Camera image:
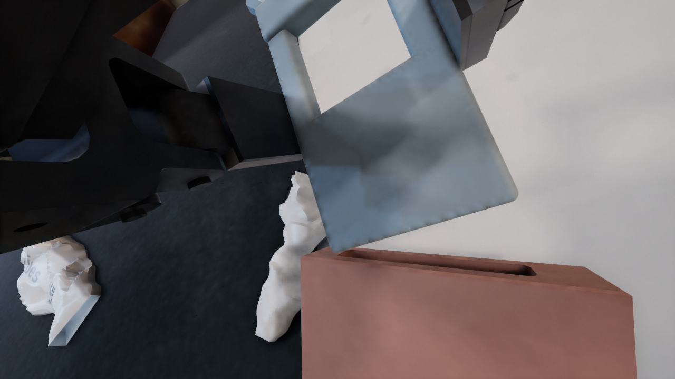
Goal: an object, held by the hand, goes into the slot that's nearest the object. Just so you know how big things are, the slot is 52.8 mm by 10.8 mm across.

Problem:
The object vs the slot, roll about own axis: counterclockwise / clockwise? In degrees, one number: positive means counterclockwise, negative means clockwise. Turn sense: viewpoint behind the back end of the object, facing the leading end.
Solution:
-2.7
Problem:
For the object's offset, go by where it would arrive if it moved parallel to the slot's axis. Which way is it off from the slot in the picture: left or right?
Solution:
Left
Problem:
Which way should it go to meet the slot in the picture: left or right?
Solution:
Right
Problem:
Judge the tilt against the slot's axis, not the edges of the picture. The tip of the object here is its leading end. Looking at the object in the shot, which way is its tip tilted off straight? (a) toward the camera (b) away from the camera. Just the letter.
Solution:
a
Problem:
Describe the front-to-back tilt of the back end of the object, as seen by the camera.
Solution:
Leaning away from the camera
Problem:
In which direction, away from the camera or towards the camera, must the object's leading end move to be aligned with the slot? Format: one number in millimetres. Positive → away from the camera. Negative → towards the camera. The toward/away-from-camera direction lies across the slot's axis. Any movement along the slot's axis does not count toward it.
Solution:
8.9
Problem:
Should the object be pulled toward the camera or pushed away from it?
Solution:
pushed
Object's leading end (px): (412, 230)
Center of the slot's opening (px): (422, 260)
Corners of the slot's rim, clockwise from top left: (334, 255), (348, 249), (529, 265), (539, 277)
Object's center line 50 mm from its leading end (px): (353, 70)
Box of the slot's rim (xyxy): [334, 249, 539, 277]
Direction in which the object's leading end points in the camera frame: [0.30, 0.94, -0.18]
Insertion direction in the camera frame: [0.02, 1.00, -0.03]
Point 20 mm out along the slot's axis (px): (420, 192)
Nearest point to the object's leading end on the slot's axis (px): (421, 226)
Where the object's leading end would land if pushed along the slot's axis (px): (413, 267)
